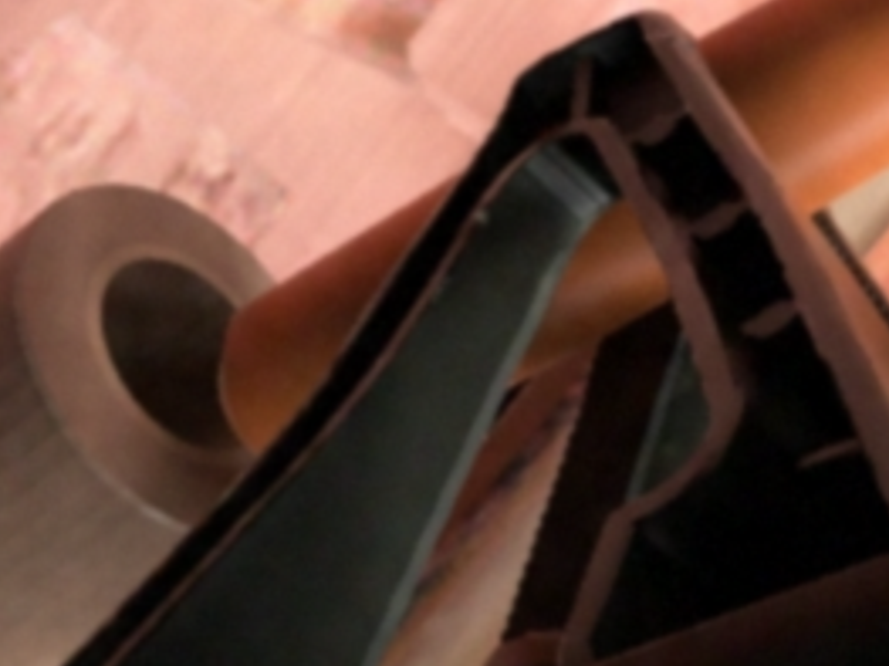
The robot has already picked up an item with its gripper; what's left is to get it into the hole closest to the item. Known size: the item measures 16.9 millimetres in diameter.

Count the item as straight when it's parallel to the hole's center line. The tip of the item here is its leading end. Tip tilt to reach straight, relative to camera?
4° away from the camera.
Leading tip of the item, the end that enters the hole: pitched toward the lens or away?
Toward the lens
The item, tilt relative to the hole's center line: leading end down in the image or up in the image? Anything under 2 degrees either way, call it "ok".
up
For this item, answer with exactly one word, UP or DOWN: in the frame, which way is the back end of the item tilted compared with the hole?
DOWN
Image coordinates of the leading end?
(254, 410)
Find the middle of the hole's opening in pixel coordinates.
(188, 352)
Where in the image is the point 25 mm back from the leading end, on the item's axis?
(496, 271)
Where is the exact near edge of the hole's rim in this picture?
(128, 393)
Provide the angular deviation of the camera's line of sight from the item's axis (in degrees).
58 degrees
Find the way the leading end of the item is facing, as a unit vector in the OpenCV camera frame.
[-0.82, 0.50, 0.27]
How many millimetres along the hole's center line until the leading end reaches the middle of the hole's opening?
2.5 mm
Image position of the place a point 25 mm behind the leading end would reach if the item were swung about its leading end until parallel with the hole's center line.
(473, 254)
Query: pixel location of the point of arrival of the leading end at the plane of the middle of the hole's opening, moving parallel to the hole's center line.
(234, 425)
